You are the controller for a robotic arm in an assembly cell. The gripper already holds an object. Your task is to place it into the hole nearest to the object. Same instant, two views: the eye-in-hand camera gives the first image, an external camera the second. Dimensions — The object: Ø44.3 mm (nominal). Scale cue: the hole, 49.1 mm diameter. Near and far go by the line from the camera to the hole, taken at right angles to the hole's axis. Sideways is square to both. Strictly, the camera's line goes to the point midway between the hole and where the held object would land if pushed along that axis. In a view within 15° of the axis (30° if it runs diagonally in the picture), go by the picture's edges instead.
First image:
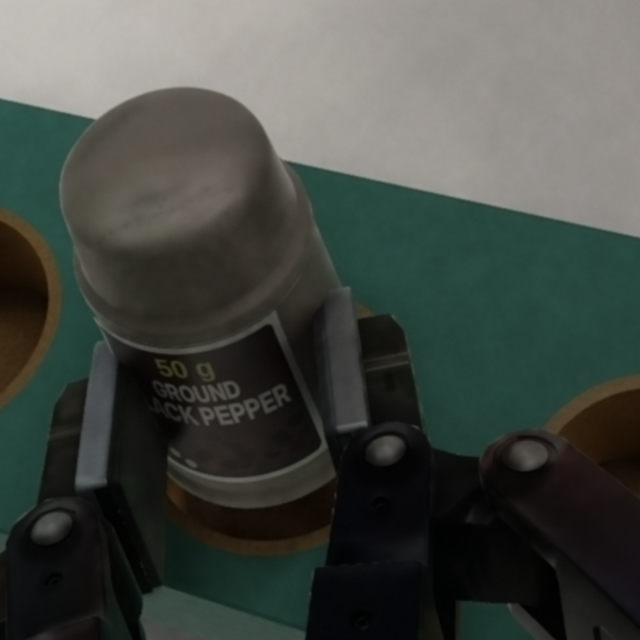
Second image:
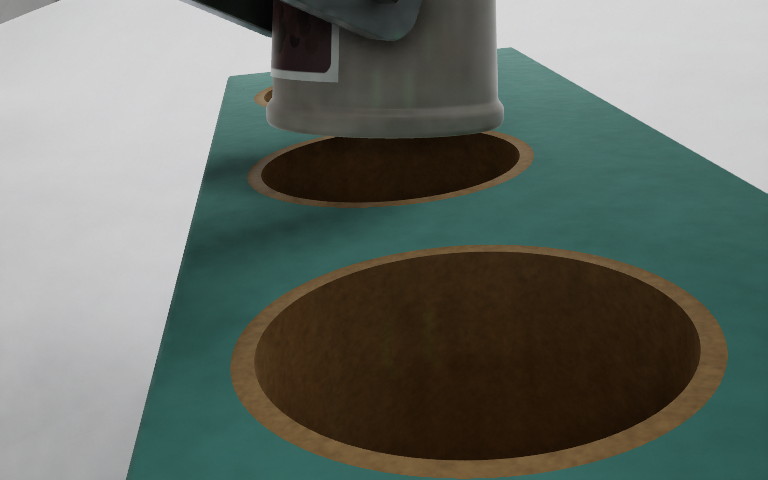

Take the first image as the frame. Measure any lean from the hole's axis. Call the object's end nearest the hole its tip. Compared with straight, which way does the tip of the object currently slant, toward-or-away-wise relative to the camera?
Toward the camera
